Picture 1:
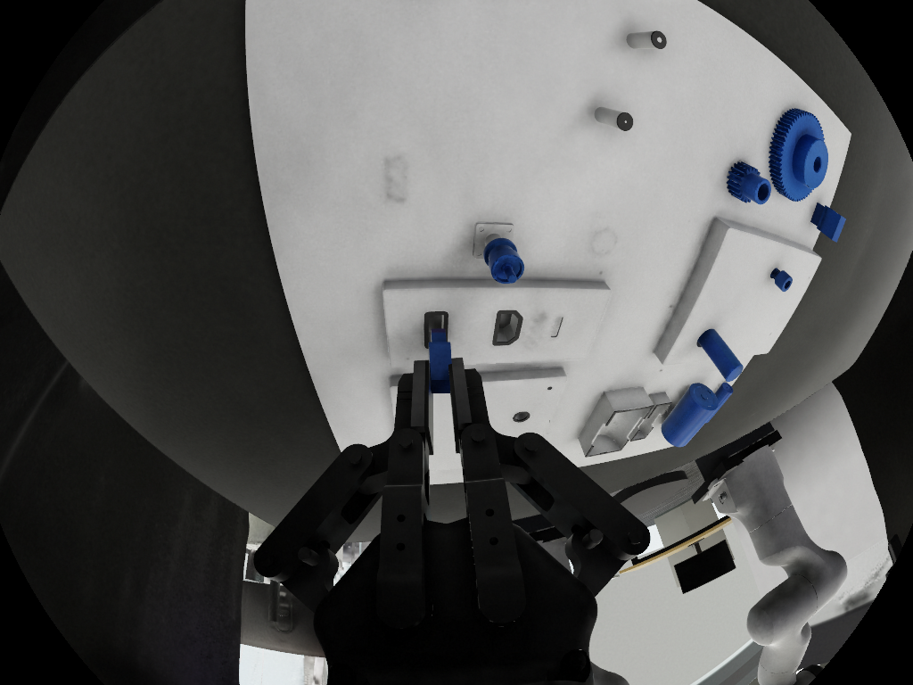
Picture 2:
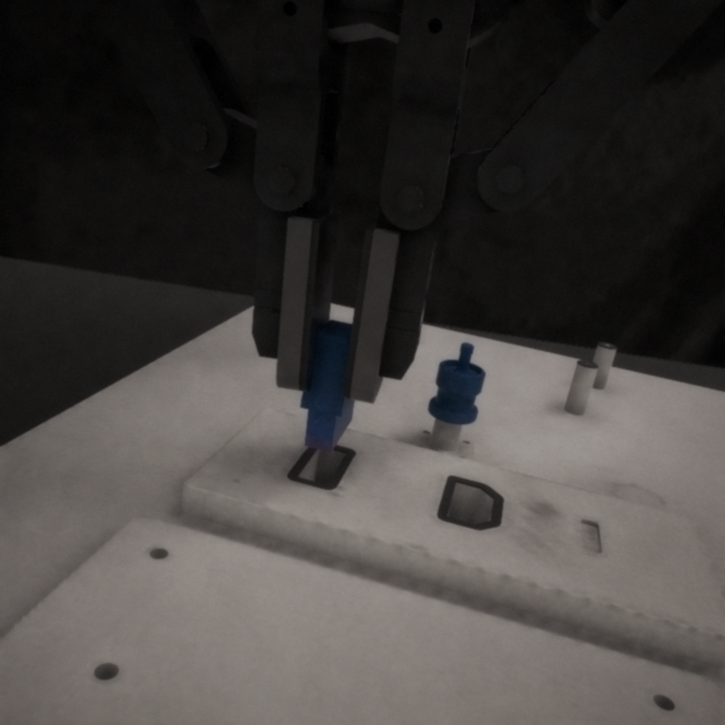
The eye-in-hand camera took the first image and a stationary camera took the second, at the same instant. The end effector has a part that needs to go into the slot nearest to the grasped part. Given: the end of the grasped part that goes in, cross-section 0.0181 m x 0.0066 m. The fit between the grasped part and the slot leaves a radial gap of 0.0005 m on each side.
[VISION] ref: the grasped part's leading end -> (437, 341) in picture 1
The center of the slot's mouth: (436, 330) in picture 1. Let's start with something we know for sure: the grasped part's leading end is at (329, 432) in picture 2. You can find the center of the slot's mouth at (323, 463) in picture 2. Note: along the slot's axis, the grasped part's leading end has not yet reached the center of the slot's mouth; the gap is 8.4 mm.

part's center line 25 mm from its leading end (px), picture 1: (440, 383)
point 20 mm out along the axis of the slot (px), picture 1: (439, 358)
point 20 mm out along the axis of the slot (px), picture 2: (335, 388)
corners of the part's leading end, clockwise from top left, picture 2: (327, 414), (351, 420), (331, 452), (304, 446)
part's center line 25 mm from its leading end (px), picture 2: (341, 336)
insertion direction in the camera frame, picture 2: [-0.17, 0.93, 0.32]
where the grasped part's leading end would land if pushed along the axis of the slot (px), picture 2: (323, 463)
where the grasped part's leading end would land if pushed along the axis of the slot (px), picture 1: (436, 330)
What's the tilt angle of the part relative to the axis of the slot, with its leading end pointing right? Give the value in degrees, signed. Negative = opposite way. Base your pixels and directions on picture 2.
2
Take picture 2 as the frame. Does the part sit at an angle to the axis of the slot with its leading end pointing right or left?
right
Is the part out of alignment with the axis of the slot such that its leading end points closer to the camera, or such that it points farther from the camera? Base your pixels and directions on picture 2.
farther
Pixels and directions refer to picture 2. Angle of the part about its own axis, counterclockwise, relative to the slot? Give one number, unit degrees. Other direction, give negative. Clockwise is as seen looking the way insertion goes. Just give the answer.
-1
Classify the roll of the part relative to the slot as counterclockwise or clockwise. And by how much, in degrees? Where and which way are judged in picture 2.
clockwise, 1°
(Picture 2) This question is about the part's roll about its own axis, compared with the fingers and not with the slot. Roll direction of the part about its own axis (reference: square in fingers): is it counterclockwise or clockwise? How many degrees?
clockwise, 6°
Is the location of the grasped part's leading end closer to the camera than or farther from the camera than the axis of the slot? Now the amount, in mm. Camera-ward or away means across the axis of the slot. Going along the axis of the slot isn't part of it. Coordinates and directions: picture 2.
0.0 mm
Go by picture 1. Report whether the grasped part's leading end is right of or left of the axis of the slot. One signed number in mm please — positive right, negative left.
0.1
